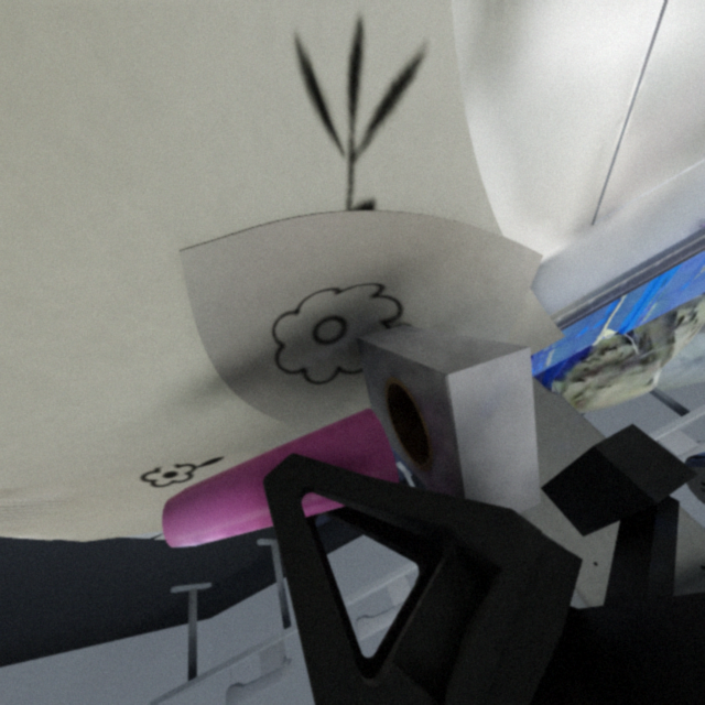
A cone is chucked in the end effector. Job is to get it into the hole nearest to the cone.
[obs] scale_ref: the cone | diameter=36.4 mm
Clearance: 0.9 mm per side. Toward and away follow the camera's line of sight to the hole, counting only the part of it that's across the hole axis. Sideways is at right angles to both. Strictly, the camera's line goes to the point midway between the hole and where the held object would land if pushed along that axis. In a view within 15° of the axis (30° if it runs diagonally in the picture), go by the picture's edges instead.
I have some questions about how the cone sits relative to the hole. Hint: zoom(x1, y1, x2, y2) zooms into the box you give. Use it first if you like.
zoom(80, 270, 480, 670)
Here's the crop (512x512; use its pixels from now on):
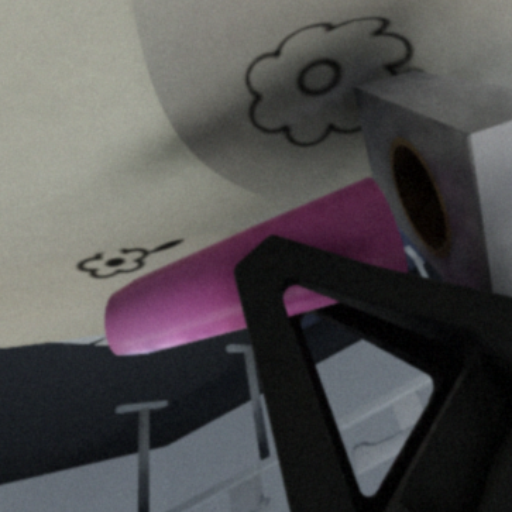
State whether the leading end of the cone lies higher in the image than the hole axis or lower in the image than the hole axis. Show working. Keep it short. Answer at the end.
Leading end at [383, 228], hole at [416, 195]
Gap along the axis ≈ 15.5 mm
Pushed straight in, it lands at [423, 213]
Its miss has a component of 18.7 px toward the bottom of the picture
Scale that way ≈ 2.92 px/mm
Offset = 18.7 / 2.92 = 6.4 mm
=> lower
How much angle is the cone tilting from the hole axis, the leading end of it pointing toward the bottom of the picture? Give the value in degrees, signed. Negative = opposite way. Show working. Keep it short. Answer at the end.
Leading end at [383, 228]
50 mm back along its center line: [238, 280]
If it were straight, that would be at [238, 283]
The difference has a component of 3.7 px toward the top of the picture
At about 3.4 px/mm, that's 3.7 / 3.4 = 1.1 mm
Its rear end leans asin(1.1 / 50) = 1° that way, so its leading end points toward the bottom of the picture
=> 1
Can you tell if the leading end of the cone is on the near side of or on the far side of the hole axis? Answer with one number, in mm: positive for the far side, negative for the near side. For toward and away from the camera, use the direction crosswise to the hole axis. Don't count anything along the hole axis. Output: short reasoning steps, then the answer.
Leading end at [383, 228], hole at [416, 195]
Gap along the axis ≈ 15.5 mm
Pushed straight in, it lands at [423, 213]
Its miss has a component of 0.2 px to the near side
Scale that way ≈ 0.92 px/mm
Offset = 0.2 / 0.92 = 0.2 mm
=> -0.2
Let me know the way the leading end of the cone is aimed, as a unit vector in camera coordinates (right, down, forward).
[0.94, -0.25, 0.23]
